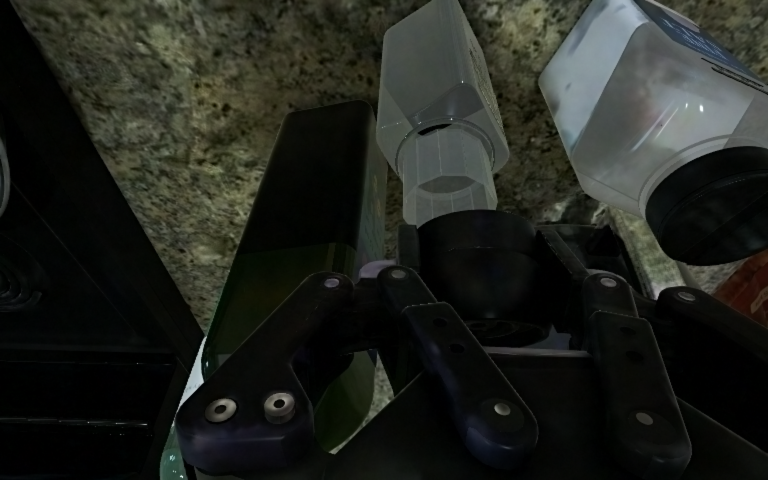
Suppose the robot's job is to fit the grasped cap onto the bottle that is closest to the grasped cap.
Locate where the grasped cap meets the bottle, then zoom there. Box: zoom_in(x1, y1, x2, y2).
zoom_in(290, 130, 570, 410)
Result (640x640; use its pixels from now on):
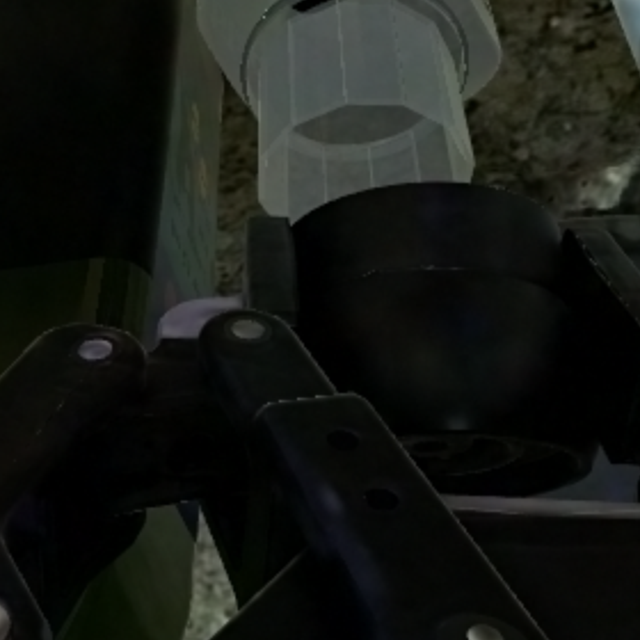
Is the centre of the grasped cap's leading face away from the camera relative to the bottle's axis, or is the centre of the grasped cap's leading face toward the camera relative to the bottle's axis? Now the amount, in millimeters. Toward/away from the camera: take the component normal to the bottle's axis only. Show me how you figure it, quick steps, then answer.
Leading end at (416, 248), bottle at (363, 182)
Gap along the axis ≈ 22.2 mm
Pushed straight on, it lands at (404, 161)
Its miss has a component of 15.2 px toward the camera
Scale that way ≈ 3.86 px/mm
Offset = 15.2 / 3.86 = 3.9 mm
So: toward, 3.9 mm
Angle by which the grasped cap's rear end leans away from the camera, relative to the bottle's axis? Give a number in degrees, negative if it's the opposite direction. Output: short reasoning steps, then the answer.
Leading end at (416, 248)
30 mm back along its center line: (428, 418)
If it were straight, that would be at (436, 393)
The difference has a component of 30.8 px away from the camera
At about 3.61 px/mm, that's 30.8 / 3.61 = 8.5 mm
Its rear end leans asin(8.5 / 30) = 16° that way, so its leading end points toward the camera
So: 16
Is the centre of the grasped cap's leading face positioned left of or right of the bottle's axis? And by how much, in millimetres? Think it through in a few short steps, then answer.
Leading end at (416, 248), bottle at (363, 182)
Gap along the axis ≈ 22.2 mm
Pushed straight on, it lands at (404, 161)
Its miss has a component of 42.3 px right
Scale that way ≈ 5.37 px/mm
Offset = 42.3 / 5.37 = 7.9 mm
So: right, 7.9 mm
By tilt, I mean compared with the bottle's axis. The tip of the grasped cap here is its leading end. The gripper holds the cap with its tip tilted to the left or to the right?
The tip is tilted to the right.
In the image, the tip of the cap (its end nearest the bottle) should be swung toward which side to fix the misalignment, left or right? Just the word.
left
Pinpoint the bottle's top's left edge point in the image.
(257, 195)
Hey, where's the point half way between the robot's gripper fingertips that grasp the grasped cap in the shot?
(419, 264)
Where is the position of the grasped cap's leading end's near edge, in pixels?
(409, 181)
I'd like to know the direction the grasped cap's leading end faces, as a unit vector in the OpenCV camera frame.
[0.02, -0.90, 0.44]
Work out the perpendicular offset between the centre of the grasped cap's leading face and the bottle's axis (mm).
8.8 mm
